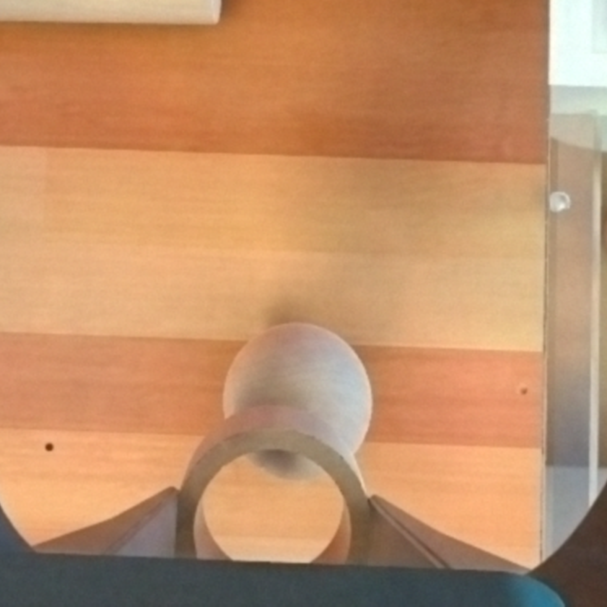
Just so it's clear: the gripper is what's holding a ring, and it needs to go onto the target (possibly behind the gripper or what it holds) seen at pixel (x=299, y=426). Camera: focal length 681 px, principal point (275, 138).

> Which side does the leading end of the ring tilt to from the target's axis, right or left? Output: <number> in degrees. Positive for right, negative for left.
-0.1

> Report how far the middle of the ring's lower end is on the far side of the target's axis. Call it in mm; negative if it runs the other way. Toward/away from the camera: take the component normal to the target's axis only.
10.8

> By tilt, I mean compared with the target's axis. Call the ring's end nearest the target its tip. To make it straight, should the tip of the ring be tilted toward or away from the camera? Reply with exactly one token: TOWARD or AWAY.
TOWARD

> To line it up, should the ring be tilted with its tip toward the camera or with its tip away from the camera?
Tilt it 2.6° with its tip toward the camera.

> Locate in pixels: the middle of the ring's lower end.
(272, 498)

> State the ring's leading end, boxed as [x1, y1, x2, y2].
[182, 405, 363, 593]

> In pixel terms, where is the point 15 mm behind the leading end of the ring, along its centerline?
(272, 530)

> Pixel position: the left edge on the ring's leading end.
(182, 500)

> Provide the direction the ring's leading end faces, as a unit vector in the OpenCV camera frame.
[0.00, 0.09, 1.00]

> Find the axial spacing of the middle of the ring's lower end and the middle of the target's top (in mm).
14.0 mm

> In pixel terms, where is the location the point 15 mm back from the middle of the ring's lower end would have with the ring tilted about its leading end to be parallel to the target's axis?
(272, 533)

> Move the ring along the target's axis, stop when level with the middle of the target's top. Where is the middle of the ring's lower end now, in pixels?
(273, 471)

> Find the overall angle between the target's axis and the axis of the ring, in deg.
2.6°
